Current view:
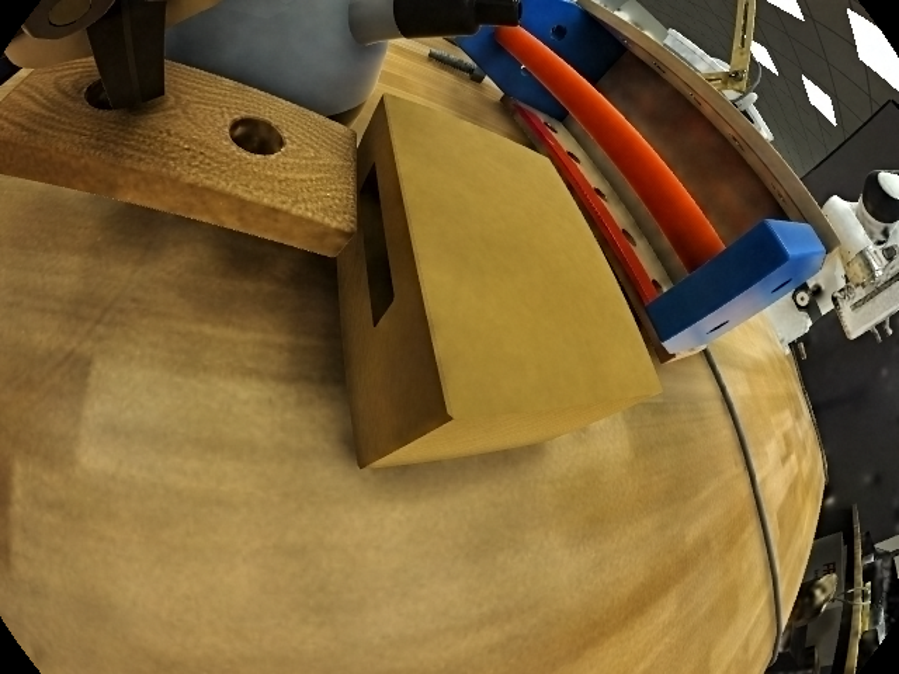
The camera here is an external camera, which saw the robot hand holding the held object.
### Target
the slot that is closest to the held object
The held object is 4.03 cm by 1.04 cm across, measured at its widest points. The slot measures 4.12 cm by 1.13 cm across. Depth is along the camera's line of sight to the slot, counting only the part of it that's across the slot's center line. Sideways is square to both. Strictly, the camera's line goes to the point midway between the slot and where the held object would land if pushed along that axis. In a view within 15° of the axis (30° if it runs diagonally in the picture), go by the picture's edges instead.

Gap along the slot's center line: 4 mm
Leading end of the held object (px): [347, 187]
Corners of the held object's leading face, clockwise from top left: [358, 130], [359, 233], [336, 260], [339, 155]
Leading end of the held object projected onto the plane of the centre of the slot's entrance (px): [363, 190]
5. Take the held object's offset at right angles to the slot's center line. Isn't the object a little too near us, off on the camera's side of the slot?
No
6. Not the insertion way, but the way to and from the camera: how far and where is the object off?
16 mm too far from the camera
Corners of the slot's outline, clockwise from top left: [374, 159], [394, 298], [373, 329], [359, 192]
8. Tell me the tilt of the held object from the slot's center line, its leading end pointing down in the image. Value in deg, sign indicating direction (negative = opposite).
9.8
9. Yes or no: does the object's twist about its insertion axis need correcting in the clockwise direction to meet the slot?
No
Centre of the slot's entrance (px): [373, 234]
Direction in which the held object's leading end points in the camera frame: [0.73, 0.16, 0.66]
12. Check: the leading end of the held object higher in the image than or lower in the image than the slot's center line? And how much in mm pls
10 mm higher
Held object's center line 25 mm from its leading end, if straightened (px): [250, 172]
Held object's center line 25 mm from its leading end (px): [255, 153]
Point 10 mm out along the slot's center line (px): [329, 227]
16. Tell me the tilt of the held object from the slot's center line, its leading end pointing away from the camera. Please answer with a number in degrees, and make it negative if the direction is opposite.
7.1
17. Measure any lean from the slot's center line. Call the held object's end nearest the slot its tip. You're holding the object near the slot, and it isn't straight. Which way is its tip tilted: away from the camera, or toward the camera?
away
